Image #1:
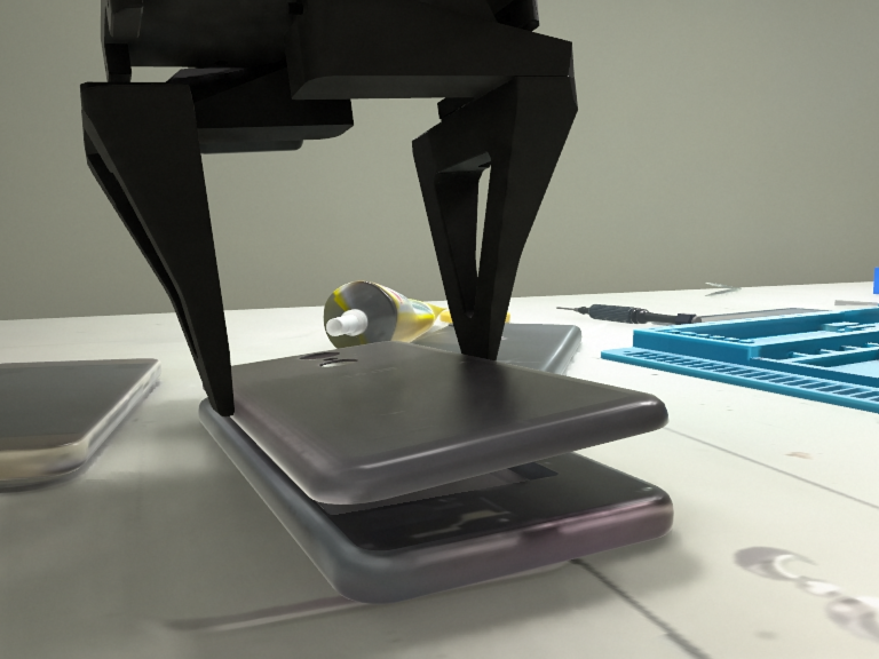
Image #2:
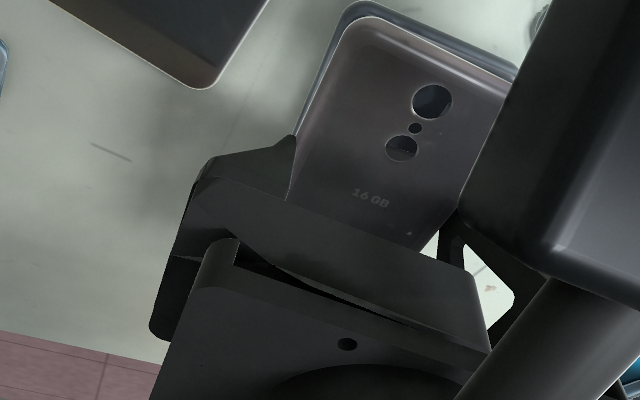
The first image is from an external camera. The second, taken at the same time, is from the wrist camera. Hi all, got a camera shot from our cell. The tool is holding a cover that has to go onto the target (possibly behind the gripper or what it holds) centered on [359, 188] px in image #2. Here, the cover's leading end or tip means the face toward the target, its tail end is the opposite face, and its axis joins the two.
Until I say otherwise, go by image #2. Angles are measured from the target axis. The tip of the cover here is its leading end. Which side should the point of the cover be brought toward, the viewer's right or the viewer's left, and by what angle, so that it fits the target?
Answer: The viewer's left, 3°
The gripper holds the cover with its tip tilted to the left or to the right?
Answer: The tip is tilted to the right.
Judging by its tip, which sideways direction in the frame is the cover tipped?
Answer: Right
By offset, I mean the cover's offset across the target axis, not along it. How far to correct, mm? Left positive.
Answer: -0.8 mm
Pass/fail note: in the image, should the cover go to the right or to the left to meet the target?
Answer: To the right
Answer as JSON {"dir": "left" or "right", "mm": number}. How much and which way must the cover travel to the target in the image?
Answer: {"dir": "right", "mm": 0.8}
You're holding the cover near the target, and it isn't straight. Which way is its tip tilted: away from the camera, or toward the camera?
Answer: away
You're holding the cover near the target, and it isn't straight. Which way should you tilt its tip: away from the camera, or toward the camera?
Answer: toward
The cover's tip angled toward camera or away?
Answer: away
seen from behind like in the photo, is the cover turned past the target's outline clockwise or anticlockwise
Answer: clockwise
